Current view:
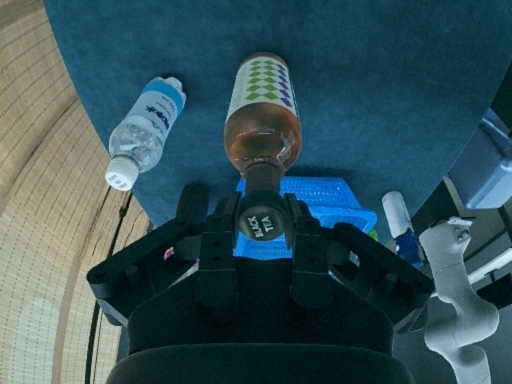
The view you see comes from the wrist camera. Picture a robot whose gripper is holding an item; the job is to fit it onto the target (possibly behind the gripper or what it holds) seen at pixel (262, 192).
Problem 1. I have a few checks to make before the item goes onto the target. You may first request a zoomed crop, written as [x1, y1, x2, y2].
[210, 140, 310, 240]
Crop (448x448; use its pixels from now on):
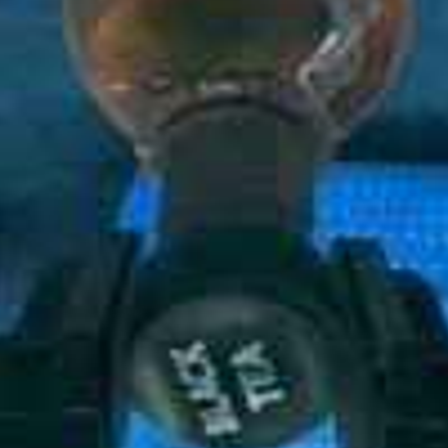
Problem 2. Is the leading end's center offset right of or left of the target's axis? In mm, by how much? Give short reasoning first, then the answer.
Leading end at (236, 308), target at (233, 234)
Gap along the axis ≈ 12.9 mm
Pushed straight on, it lands at (237, 235)
Its miss has a component of 4.1 px right
Scale that way ≈ 6.73 px/mm
Offset = 4.1 / 6.73 = 0.6 mm
Final answer: Right, 0.6 mm
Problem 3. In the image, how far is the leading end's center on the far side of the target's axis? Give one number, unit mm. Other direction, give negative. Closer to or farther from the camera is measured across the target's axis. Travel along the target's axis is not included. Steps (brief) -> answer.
Leading end at (236, 308), target at (233, 234)
Gap along the axis ≈ 12.9 mm
Pushed straight on, it lands at (237, 235)
Its miss has a component of 0.8 px away from the camera
Scale that way ≈ 4.07 px/mm
Offset = 0.8 / 4.07 = 0.2 mm
Final answer: 0.2
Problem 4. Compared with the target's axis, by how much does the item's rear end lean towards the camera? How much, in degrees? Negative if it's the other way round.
21
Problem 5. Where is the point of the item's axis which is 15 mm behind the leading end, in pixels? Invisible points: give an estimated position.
(235, 375)
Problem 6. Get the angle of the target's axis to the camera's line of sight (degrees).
53°
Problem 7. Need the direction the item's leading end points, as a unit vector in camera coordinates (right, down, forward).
[0.03, -0.53, 0.85]
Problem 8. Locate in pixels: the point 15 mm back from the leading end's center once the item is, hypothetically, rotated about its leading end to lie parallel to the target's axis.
(234, 401)
